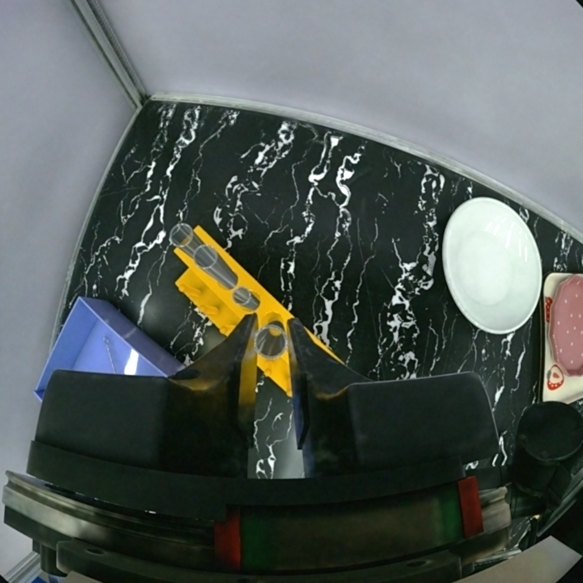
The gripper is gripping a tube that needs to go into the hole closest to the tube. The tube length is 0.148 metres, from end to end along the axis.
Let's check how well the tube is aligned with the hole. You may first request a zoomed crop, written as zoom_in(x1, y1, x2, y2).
zoom_in(230, 300, 330, 400)
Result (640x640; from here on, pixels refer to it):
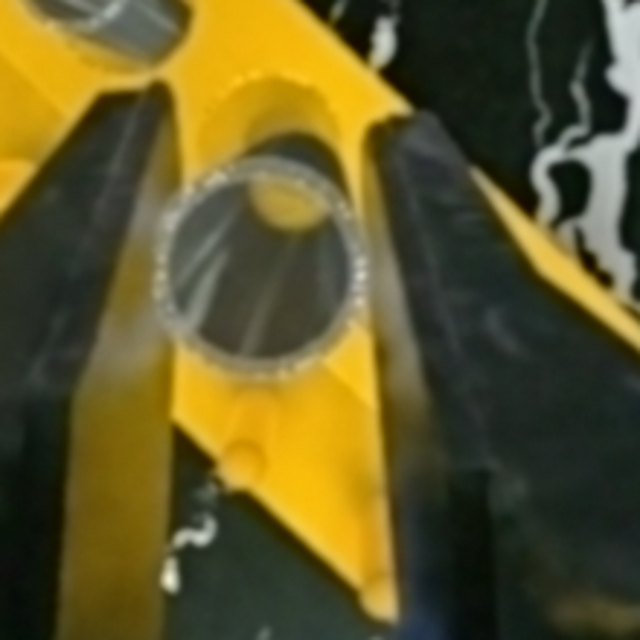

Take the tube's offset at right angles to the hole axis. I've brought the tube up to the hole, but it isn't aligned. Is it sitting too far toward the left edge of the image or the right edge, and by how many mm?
The right edge, 4 mm

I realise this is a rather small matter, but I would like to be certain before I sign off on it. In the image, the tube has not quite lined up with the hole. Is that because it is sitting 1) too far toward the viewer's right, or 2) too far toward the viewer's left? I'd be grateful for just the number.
1
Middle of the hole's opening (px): (270, 143)

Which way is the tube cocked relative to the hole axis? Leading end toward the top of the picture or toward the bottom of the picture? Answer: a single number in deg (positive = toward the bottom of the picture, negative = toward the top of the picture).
-1
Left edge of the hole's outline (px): (200, 143)

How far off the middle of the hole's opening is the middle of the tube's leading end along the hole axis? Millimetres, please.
Unclear when looking along the axis: roughly 0 to 29 mm. A side view would settle it.
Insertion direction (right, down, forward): [-0.04, 0.10, 0.99]
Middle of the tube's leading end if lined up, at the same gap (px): (266, 143)
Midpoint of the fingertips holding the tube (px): (263, 87)
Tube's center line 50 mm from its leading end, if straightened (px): (289, 189)
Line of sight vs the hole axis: 2°

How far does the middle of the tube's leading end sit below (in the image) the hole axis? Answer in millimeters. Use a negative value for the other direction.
5

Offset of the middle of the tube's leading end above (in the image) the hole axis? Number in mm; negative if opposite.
-5
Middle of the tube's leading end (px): (295, 180)
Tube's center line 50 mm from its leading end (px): (288, 197)
